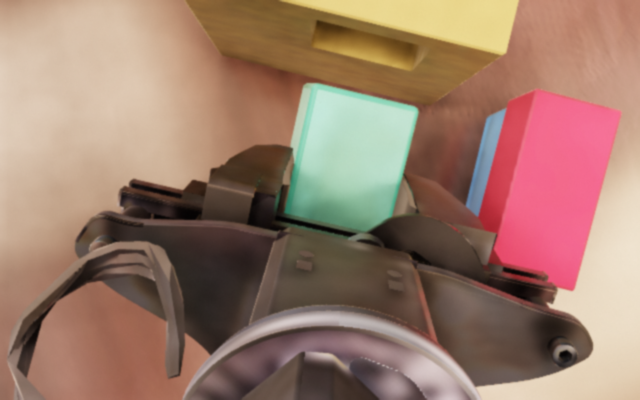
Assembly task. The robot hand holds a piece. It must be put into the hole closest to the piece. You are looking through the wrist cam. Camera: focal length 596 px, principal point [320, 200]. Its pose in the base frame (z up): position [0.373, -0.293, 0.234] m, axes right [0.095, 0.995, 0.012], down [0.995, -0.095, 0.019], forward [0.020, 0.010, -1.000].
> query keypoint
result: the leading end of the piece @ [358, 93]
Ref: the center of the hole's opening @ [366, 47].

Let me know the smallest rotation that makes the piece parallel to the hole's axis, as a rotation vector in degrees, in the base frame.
[-3, -9, 0]

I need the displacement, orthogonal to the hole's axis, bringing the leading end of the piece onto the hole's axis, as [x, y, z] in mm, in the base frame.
[-0.3, -0.8, -5.6]

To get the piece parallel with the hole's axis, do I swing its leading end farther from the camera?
Yes

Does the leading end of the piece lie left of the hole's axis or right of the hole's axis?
Right

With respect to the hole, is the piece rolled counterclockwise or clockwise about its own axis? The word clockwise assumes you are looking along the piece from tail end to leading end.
Clockwise

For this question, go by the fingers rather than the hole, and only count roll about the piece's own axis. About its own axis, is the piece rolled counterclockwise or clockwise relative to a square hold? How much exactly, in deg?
8° clockwise

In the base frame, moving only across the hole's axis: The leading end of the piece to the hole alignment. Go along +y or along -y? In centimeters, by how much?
0.08 cm -y

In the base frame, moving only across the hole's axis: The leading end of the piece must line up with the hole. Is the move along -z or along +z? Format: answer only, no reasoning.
-z

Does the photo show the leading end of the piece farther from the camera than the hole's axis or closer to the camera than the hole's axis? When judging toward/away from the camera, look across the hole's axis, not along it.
Closer

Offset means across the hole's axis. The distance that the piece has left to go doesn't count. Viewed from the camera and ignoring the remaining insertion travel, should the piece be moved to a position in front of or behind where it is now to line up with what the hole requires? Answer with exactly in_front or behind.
behind
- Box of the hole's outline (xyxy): [310, 18, 432, 71]
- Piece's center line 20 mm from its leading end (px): [342, 161]
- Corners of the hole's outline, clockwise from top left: [310, 18], [432, 48], [412, 71], [310, 46]
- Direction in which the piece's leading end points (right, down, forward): [0.23, -0.96, -0.17]
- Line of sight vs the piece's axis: 89°
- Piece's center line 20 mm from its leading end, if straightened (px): [342, 161]
